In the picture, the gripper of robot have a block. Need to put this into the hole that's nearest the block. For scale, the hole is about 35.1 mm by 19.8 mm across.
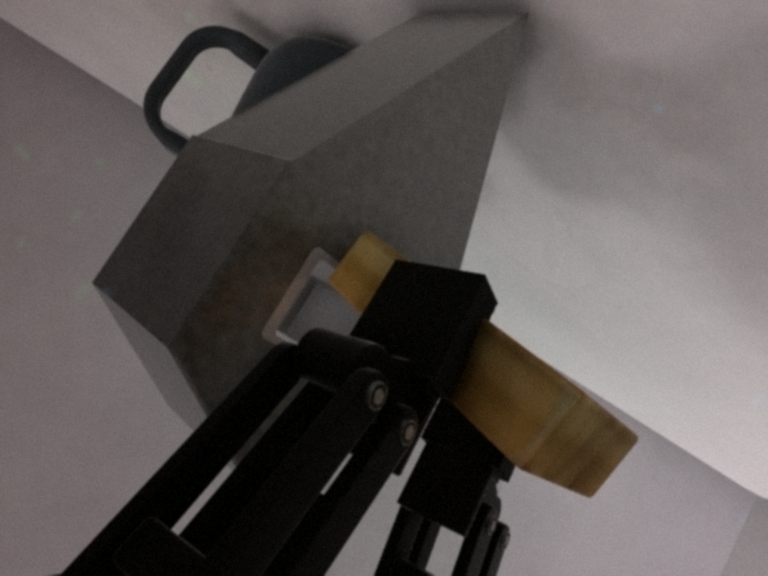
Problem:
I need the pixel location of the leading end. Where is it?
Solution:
(384, 282)
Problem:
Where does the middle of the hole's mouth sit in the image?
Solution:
(342, 325)
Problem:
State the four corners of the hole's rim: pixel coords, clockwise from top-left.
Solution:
(320, 257), (398, 318), (361, 382), (273, 334)
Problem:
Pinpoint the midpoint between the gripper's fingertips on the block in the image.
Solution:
(474, 339)
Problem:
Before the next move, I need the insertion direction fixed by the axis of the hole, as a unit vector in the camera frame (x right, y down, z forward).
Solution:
[-0.69, -0.30, 0.66]
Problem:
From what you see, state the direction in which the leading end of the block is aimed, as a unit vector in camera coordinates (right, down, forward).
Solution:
[-0.53, -0.46, 0.71]
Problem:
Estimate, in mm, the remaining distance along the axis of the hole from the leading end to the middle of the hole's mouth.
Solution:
9 mm
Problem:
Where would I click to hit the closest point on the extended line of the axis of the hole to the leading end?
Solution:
(368, 339)
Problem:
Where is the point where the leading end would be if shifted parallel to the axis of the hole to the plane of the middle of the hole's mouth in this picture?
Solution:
(358, 270)
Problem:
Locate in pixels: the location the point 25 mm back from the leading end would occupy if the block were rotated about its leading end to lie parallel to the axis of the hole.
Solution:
(470, 319)
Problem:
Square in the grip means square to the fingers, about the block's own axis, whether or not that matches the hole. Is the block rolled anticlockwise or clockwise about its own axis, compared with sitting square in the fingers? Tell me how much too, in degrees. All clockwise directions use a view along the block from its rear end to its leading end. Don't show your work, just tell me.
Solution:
16 degrees anticlockwise
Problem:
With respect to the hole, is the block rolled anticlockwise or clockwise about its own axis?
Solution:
anticlockwise
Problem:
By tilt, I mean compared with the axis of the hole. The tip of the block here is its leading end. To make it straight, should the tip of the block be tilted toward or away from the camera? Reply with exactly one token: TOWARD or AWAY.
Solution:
TOWARD
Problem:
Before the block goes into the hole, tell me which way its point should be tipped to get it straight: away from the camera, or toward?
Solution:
Toward
